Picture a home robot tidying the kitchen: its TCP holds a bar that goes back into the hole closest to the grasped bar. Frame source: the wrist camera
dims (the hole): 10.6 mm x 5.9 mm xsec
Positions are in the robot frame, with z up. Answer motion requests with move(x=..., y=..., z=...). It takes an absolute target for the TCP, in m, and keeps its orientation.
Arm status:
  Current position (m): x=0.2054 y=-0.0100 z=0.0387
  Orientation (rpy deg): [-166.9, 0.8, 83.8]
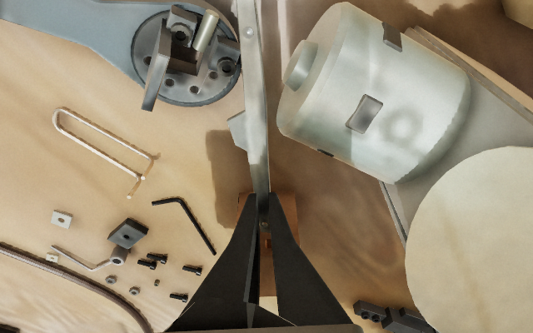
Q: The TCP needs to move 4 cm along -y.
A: move(x=0.2054, y=-0.0500, z=0.0387)
